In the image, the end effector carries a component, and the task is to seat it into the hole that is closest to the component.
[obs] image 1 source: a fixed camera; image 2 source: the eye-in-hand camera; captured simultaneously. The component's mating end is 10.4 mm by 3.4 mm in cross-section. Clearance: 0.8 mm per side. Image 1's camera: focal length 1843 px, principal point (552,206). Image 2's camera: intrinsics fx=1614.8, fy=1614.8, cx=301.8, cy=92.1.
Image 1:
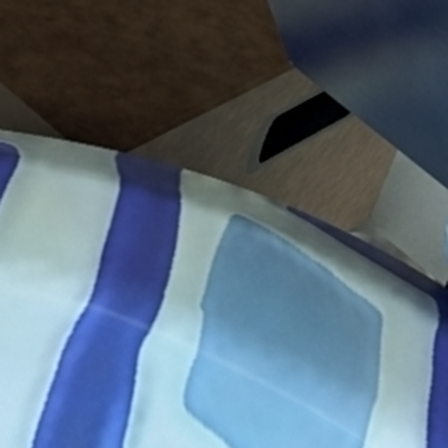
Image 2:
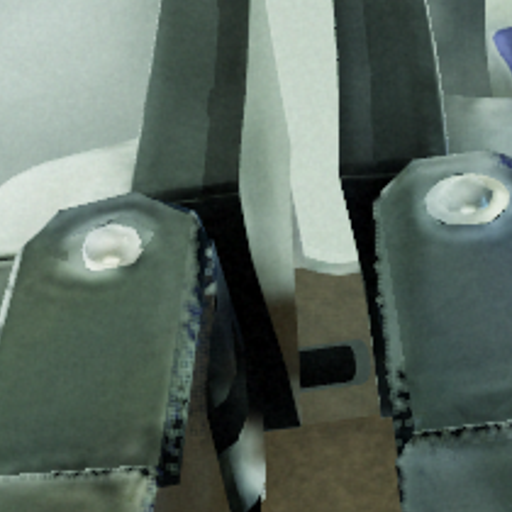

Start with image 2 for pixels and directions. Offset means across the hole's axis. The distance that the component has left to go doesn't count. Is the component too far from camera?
Yes

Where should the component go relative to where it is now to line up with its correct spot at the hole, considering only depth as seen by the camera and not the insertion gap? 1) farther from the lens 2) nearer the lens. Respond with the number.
2

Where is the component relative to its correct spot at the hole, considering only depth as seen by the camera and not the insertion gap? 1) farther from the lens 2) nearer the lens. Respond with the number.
1

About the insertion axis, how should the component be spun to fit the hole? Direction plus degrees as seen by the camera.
CCW 11°

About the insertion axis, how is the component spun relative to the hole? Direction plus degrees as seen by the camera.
CW 11°

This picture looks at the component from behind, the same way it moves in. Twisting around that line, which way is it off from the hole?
Clockwise.

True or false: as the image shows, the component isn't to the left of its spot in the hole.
True

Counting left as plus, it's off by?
-6 mm

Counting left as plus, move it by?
6 mm
